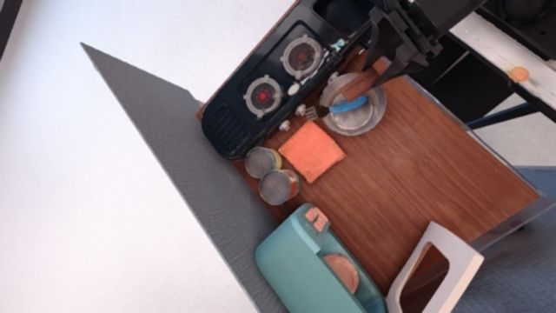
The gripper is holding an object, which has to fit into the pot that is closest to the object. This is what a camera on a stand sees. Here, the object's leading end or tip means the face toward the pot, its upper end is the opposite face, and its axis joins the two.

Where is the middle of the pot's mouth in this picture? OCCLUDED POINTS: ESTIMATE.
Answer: (351, 103)
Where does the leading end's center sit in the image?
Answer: (360, 85)
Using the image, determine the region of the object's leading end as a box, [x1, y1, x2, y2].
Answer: [338, 66, 383, 103]
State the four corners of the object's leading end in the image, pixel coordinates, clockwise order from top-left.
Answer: (338, 89), (371, 66), (383, 81), (348, 103)
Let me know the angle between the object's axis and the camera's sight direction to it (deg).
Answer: 20°
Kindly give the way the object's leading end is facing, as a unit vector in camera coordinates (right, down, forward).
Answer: [0.32, 0.06, 0.94]
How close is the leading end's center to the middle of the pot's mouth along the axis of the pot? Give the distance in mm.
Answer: Unclear when looking along the axis: roughly 0 to 19 mm. A look from the side would help.
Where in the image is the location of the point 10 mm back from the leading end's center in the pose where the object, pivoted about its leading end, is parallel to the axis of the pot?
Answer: (360, 83)
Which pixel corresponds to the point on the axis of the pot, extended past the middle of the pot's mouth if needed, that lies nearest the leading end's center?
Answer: (351, 102)
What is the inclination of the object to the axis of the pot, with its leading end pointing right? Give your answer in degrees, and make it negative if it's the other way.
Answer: 1
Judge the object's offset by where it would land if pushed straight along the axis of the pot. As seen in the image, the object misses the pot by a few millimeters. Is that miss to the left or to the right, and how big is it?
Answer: To the right, 12.9 mm
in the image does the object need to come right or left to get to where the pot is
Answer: left
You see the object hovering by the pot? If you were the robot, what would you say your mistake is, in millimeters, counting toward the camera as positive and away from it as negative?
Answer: -29.9 mm
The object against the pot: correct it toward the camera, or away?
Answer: toward the camera
